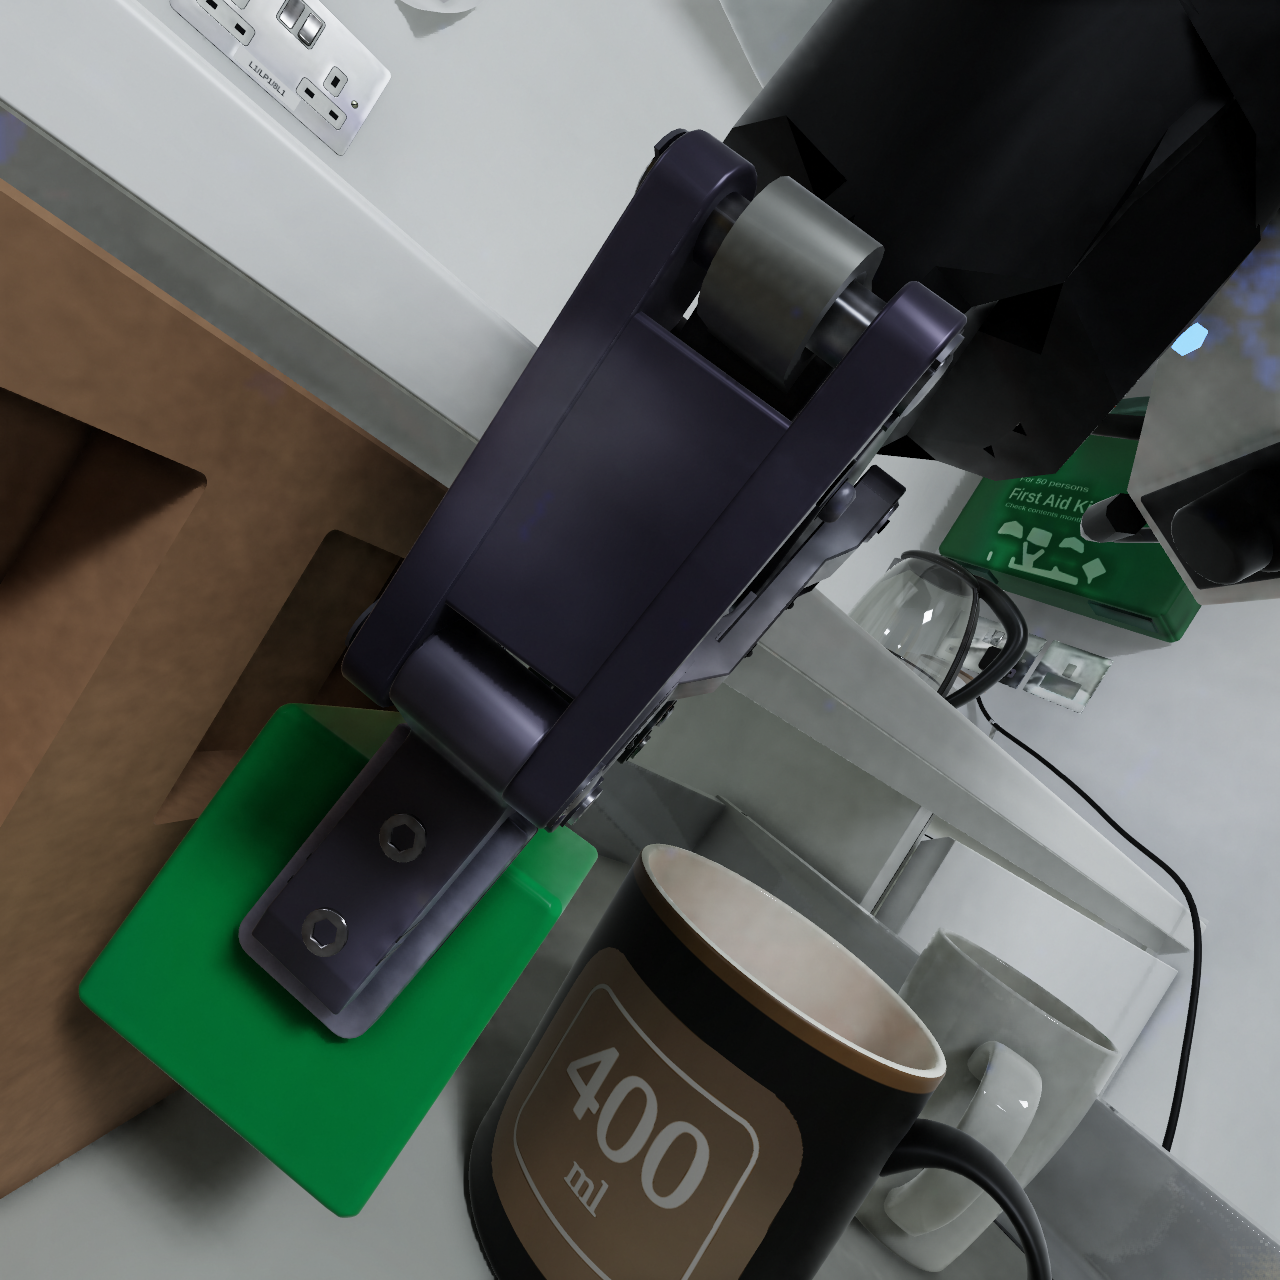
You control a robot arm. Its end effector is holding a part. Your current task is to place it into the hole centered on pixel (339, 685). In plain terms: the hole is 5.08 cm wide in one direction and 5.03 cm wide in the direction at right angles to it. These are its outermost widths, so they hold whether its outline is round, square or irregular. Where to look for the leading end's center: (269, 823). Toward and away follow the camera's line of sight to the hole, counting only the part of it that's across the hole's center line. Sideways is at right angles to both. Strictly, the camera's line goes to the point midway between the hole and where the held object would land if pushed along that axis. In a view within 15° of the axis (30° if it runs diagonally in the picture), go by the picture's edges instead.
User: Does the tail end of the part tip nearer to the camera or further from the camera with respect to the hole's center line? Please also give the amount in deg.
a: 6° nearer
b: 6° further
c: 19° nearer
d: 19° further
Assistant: b

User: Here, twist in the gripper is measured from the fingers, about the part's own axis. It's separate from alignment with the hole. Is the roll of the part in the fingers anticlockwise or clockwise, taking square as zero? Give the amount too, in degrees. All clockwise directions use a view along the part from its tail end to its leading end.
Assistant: 7° clockwise

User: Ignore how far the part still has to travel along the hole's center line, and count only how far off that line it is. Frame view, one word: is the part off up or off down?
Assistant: down

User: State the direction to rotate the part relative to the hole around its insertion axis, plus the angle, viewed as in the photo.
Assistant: counterclockwise, 5°

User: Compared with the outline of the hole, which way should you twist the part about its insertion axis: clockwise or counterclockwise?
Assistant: Twist it counterclockwise.

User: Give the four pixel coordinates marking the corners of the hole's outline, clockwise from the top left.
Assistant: (331, 527), (472, 587), (346, 792), (147, 826)

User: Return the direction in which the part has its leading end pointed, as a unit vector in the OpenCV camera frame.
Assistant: [-0.82, -0.56, 0.11]

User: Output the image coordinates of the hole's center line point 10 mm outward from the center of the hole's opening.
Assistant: (382, 715)

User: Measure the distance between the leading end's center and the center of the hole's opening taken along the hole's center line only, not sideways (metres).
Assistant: 0.0042

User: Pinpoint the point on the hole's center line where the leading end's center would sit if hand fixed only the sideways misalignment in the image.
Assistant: (357, 697)

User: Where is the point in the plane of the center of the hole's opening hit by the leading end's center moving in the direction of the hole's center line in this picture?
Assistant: (251, 809)
